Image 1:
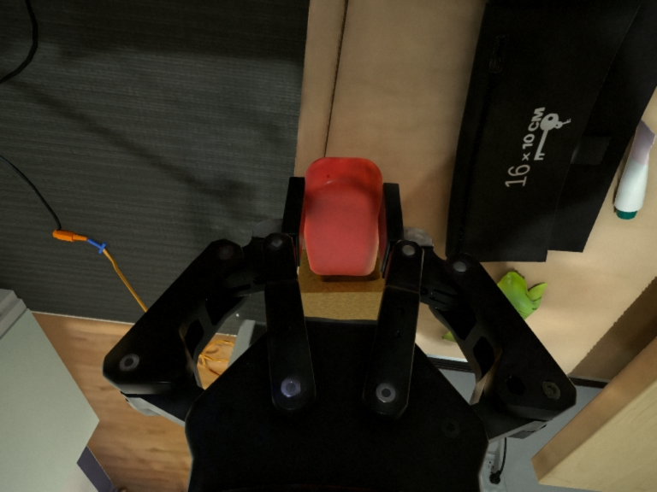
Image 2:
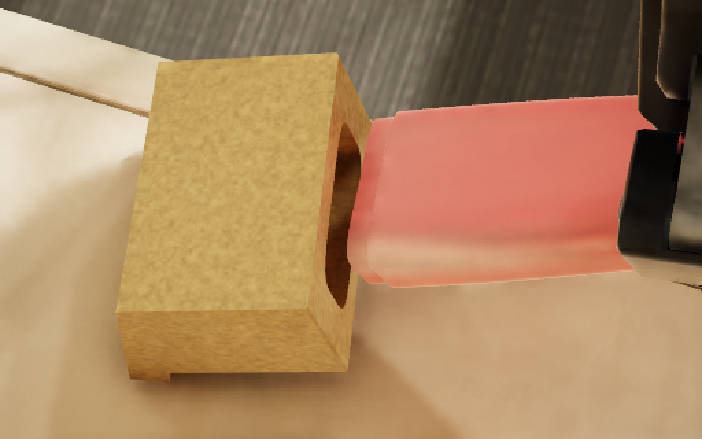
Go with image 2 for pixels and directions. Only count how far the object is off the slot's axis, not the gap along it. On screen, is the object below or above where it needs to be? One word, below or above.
above
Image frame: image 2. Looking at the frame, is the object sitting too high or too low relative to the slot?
Too high
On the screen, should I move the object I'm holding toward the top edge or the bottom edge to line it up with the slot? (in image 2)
bottom
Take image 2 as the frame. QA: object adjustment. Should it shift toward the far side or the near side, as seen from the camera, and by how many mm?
Near side, 1.5 mm
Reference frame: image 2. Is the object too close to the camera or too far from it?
Too far
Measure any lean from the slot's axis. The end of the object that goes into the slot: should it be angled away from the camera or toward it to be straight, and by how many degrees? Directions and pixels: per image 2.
Toward the camera, 13°
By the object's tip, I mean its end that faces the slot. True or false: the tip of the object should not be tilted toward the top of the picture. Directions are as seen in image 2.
False
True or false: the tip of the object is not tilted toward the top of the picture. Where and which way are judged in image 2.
True
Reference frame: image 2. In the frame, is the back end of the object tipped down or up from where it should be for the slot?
up
